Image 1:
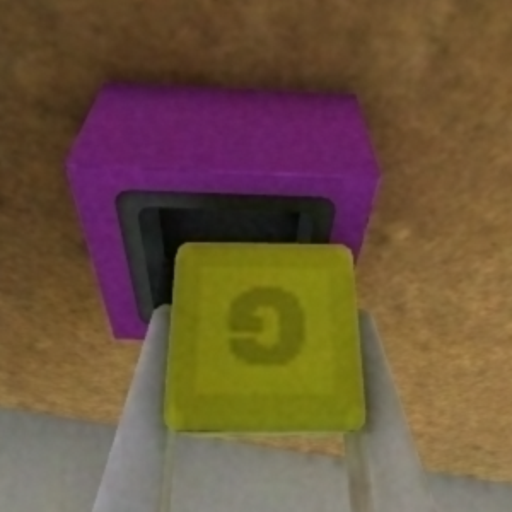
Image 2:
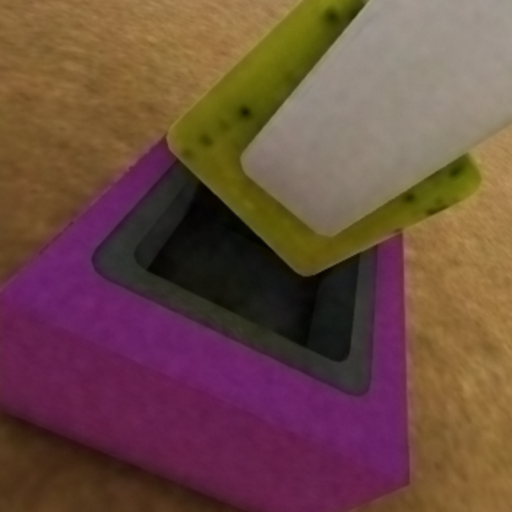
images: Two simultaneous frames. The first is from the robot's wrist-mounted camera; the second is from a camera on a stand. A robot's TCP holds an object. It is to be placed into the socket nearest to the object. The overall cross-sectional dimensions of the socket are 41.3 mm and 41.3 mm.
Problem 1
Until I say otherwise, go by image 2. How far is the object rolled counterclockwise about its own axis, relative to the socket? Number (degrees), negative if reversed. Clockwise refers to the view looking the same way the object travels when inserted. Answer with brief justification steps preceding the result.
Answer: Across its leading end, its midline runs from (196, 103) to (314, 228)
Matched to the socket, that would run from (197, 103) to (314, 229)
So it's rolled about 1° counterclockwise
So: 1
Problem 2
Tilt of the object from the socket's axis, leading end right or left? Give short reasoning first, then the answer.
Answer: Leading end at (260, 170)
10 mm back along its center line: (296, 144)
If it were straight, that would be at (280, 132)
The difference has a component of 19.2 px right
At about 5.18 px/mm, that's 19.2 / 5.18 = 3.7 mm
Its rear end leans asin(3.7 / 10) = 22° that way, so its leading end points left
So: Left
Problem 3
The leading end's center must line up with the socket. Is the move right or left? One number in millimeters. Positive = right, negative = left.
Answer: 9.1
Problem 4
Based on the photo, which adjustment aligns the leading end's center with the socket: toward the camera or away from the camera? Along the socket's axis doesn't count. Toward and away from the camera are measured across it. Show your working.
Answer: Image 2: leading end at (260, 170), socket at (271, 239)
Image 1: leading end at (262, 270), socket at (226, 270)
Let g be the gap along the axis, d the offset away from image 2's camera, and s the offset to the right in image 2
s ≈ -9.1 mm
In image 2 it looks 10.8 mm out along the axis: 0.76 g + 0.65 d + 0.05 s = 10.8
In image 1 it looks 8.5 mm across the axis (right is positive): 1.0 d - 0.02 s = 8.5
Solving: g = 7.7 mm, d = 8.3 mm
So: Toward
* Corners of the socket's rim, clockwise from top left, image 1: (136, 206), (315, 212), (296, 319), (154, 316)
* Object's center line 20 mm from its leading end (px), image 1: (262, 354)
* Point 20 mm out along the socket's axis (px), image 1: (222, 333)
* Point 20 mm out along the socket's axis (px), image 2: (318, 167)
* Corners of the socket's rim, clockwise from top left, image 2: (215, 146), (363, 226), (348, 368), (125, 260)
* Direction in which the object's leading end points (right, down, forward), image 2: [-0.74, 0.44, 0.50]
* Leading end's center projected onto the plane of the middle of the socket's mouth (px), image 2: (246, 196)
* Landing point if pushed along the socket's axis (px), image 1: (261, 247)
